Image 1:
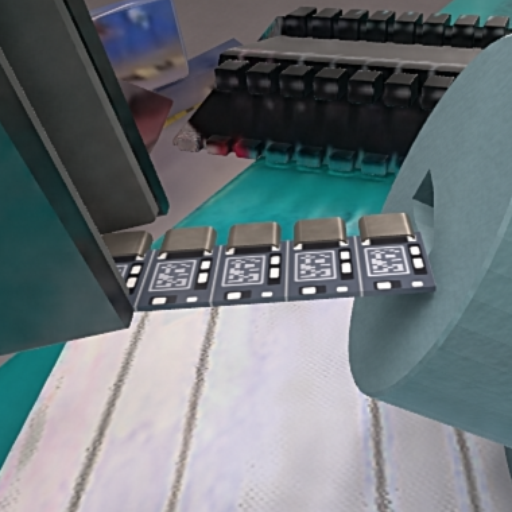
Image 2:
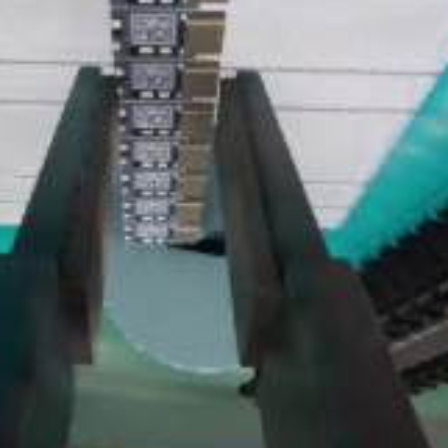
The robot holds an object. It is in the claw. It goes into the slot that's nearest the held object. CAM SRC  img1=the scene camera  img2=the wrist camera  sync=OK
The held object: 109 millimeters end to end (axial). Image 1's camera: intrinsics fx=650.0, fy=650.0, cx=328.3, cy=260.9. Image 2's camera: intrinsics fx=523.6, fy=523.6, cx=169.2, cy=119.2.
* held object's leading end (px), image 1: [425, 251]
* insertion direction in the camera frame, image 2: [-0.11, 0.28, 0.95]
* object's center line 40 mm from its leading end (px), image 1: [170, 271]
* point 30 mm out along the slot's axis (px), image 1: [264, 145]

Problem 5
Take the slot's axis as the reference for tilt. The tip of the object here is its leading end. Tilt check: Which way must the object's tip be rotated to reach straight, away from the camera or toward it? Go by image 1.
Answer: The tip must be rotated 7.3° away from the camera.

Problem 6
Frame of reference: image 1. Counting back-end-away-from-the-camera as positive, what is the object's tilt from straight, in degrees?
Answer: 7.3 degrees
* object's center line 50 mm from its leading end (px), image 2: [161, 115]
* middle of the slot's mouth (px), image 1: [425, 214]

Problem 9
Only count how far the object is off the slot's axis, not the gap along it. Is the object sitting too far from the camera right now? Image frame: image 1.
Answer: No
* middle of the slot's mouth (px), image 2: [207, 243]

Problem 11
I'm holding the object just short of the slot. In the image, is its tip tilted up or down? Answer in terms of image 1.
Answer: Up

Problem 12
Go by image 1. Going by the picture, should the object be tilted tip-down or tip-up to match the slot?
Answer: tip-down
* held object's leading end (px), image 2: [161, 242]
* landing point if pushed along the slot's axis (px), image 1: [431, 254]
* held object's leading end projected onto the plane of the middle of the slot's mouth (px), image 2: [160, 242]
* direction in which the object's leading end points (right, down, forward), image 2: [-0.01, 0.69, 0.73]
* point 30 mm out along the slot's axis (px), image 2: [232, 236]

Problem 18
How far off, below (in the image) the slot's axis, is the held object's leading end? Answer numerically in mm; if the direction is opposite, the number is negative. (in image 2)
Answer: -0.2
